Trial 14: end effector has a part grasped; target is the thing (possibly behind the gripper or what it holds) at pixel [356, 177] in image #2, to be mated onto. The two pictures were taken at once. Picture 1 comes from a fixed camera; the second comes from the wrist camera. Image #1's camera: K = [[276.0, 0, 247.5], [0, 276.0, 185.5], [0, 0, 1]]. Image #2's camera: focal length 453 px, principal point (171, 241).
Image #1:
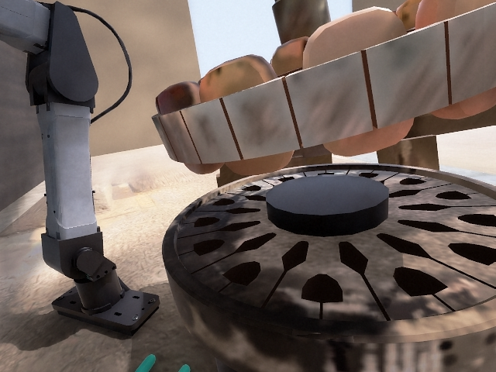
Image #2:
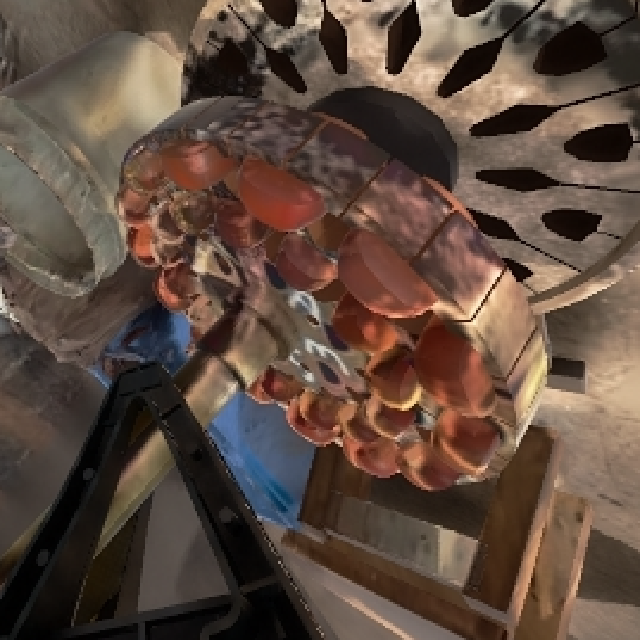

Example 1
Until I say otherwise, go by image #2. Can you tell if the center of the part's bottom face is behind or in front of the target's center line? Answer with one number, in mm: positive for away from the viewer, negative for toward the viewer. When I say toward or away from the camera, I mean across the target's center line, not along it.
11

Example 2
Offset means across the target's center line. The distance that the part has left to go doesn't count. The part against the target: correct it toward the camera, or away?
toward the camera

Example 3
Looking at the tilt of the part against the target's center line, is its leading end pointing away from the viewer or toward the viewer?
Toward

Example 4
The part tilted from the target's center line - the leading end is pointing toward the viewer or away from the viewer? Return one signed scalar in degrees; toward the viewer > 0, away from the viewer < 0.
8

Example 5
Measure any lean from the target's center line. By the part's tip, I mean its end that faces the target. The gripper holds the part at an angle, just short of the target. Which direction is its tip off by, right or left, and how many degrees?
Right, 9 degrees

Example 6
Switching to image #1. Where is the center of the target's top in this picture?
(323, 190)

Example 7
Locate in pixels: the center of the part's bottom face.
(322, 112)

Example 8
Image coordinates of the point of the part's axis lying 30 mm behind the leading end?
(306, 37)

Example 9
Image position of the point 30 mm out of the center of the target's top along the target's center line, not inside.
(319, 131)

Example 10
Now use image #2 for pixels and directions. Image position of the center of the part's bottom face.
(306, 270)

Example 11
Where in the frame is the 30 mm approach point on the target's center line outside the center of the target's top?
(324, 230)

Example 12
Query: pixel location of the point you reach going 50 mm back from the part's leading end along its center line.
(206, 382)

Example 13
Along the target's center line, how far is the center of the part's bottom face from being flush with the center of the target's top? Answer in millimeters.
39 mm

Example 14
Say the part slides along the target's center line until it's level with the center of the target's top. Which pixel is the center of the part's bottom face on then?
(349, 200)

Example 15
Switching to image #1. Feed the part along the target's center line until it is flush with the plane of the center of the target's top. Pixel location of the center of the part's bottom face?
(327, 198)
